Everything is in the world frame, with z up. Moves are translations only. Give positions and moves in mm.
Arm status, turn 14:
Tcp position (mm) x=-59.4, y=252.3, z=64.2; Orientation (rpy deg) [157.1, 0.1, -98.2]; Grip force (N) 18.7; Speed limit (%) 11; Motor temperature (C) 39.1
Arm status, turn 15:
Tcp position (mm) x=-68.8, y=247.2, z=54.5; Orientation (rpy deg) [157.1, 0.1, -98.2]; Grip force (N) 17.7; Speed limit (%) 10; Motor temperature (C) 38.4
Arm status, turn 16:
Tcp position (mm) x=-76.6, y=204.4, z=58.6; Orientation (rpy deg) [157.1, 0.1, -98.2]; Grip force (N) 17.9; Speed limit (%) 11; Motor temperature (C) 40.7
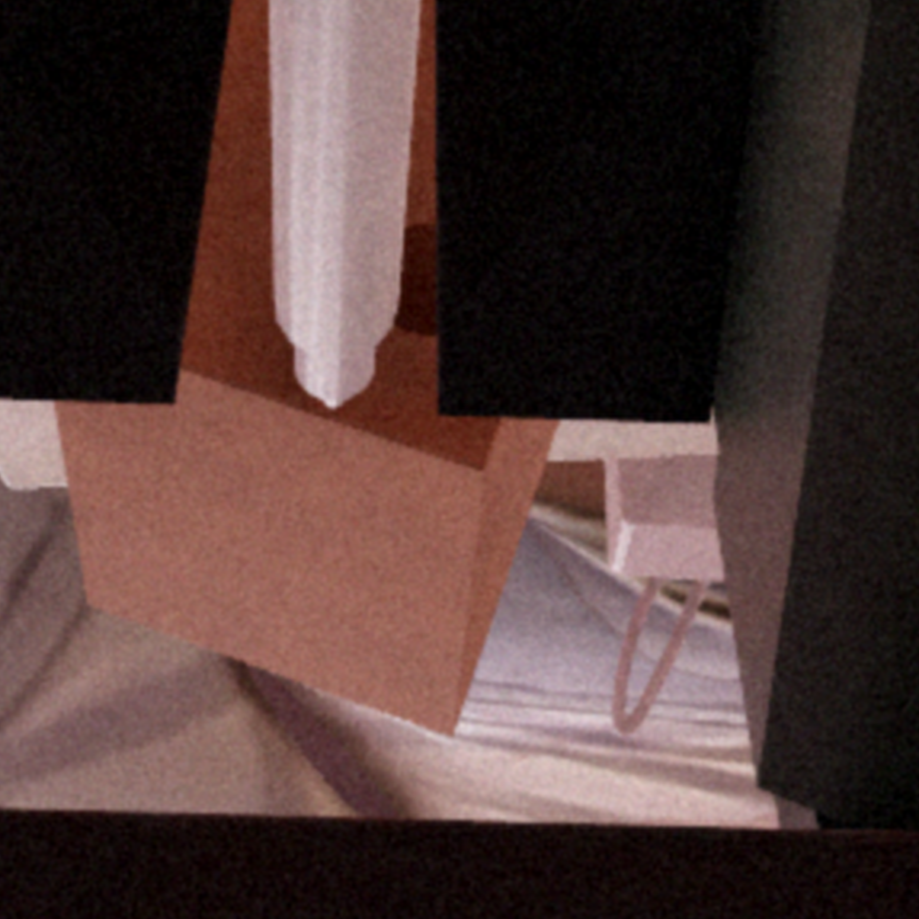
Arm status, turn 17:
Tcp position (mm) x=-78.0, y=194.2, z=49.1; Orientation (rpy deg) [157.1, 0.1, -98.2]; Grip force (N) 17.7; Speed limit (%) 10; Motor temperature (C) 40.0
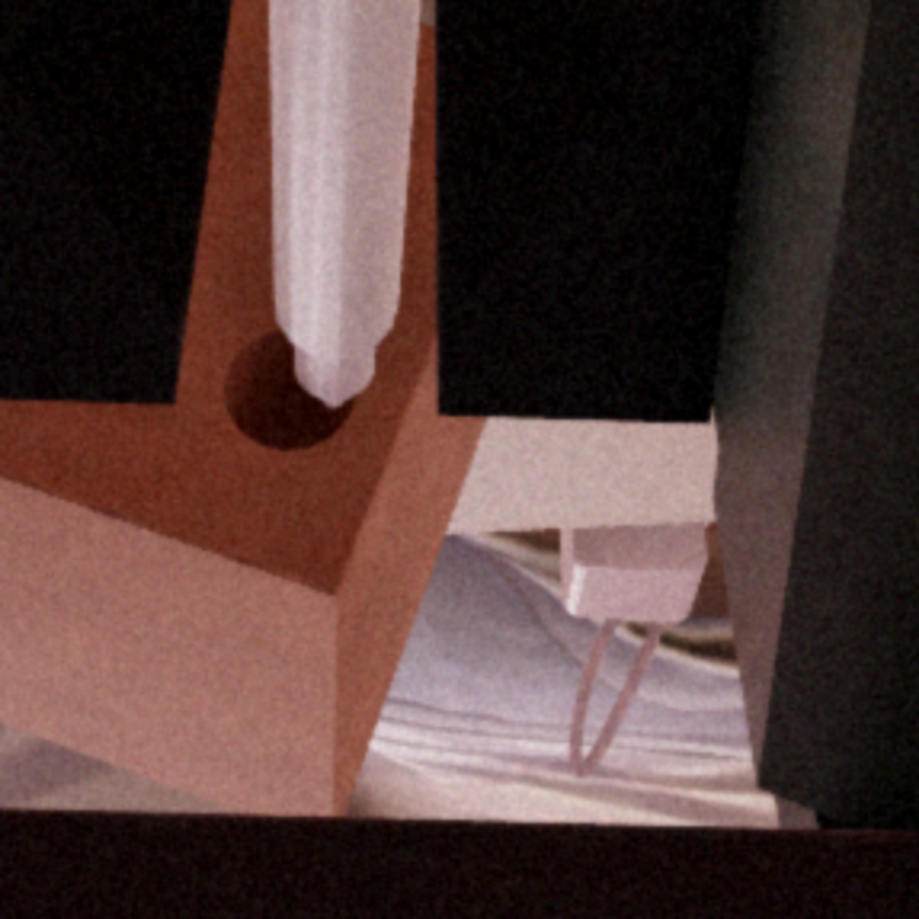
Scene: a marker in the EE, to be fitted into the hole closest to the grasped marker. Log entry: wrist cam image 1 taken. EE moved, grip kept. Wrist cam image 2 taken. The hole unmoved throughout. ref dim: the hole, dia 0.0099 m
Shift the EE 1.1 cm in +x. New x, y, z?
x=-67.0, y=194.2, z=49.1
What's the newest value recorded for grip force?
17.7 N
